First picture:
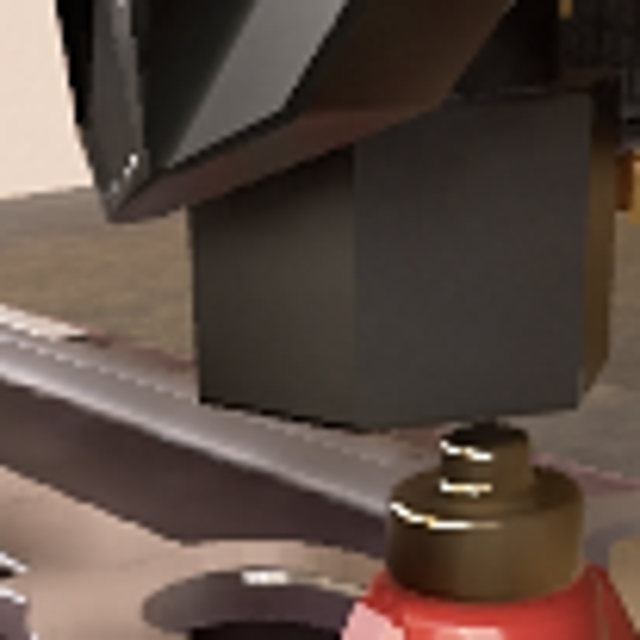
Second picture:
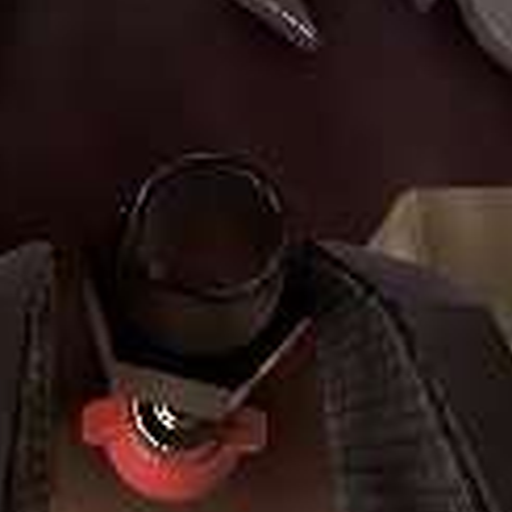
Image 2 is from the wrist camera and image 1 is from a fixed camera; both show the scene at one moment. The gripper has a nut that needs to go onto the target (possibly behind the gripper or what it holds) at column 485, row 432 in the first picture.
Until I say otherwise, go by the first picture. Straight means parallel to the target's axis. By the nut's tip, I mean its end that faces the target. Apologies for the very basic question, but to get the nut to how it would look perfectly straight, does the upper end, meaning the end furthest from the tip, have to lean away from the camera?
No
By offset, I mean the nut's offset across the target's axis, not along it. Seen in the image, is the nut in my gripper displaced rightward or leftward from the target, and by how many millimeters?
Leftward, 4.4 mm
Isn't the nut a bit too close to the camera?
No
